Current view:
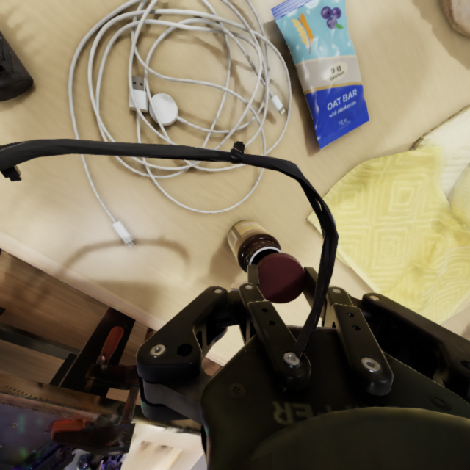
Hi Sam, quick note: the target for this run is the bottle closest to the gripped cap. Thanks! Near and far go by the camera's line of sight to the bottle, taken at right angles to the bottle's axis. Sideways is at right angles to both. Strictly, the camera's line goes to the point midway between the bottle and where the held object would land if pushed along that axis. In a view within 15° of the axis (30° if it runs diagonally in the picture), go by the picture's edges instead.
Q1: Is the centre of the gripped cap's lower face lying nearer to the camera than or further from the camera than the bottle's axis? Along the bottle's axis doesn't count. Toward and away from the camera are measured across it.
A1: Further

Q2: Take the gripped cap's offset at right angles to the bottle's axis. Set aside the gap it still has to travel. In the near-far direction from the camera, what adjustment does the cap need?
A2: Move it nearer the camera.

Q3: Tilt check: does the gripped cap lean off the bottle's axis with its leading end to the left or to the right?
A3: Right

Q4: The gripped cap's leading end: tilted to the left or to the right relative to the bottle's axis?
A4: Right

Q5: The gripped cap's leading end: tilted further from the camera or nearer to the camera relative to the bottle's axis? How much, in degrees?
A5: 12° further

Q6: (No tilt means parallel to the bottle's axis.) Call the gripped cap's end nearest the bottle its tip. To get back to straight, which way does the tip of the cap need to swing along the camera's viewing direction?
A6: Toward the camera

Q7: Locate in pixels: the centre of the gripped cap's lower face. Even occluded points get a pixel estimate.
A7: [278, 275]

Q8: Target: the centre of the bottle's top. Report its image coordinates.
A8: [267, 264]

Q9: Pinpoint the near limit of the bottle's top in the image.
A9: [256, 251]

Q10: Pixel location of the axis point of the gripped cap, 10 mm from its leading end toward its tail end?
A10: [280, 281]

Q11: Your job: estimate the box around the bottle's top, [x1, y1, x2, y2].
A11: [248, 247, 285, 281]

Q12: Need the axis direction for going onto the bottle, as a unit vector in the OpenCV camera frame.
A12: [-0.20, -0.30, 0.93]

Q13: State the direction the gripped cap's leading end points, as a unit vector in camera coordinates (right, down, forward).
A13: [0.05, -0.23, 0.97]

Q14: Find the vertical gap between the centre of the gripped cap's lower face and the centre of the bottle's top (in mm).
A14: 17

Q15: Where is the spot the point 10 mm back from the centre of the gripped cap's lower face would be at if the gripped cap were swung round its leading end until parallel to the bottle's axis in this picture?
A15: [283, 281]

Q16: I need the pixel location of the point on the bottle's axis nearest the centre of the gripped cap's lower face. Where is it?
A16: [274, 274]
